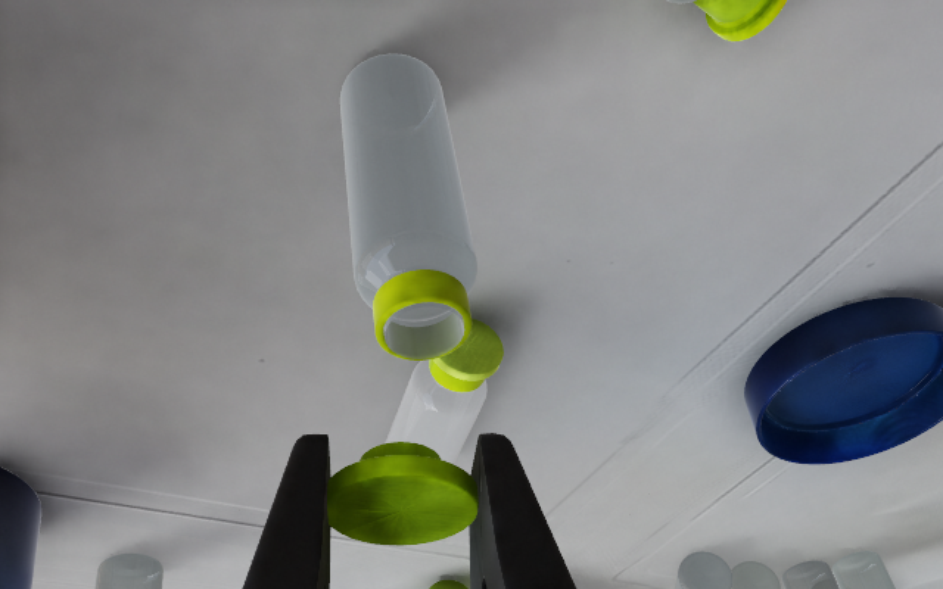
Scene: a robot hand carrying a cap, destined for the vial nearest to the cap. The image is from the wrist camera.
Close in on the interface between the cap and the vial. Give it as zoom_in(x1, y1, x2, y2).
zoom_in(220, 19, 790, 589)
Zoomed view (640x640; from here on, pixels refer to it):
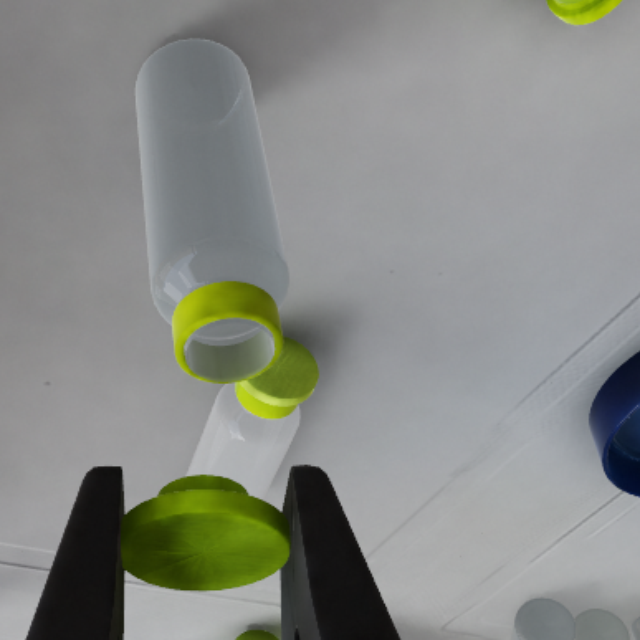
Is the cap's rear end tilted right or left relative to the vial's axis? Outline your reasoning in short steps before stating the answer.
Leading end at [203, 496]
10 mm back along its center line: [204, 588]
If it were straight, that would be at [213, 584]
The difference has a component of 9.9 px left
At about 10.35 px/mm, that's 9.9 / 10.35 = 1.0 mm
Its rear end leans asin(1.0 / 10) = 6° that way, so its leading end points right
So: Left
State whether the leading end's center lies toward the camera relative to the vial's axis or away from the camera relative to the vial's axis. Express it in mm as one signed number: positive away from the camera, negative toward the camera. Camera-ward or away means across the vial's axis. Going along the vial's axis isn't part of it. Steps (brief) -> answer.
Leading end at [203, 496], vial at [229, 350]
Gap along the axis ≈ 28.5 mm
Pushed straight on, it lands at [180, 297]
Its miss has a component of 59.6 px toward the camera
Scale that way ≈ 5.32 px/mm
Offset = 59.6 / 5.32 = 11.2 mm
So: -11.2
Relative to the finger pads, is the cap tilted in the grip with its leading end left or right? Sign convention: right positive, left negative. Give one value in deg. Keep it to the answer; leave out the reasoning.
1
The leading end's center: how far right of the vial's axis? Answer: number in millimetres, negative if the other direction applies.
-5.2
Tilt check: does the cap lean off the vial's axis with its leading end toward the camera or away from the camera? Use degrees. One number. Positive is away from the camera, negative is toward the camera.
-4
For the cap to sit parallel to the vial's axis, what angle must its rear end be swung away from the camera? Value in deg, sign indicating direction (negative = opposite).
-4
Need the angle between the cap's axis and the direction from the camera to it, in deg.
61
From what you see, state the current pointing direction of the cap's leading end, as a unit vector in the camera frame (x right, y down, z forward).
[-0.05, -0.78, 0.62]
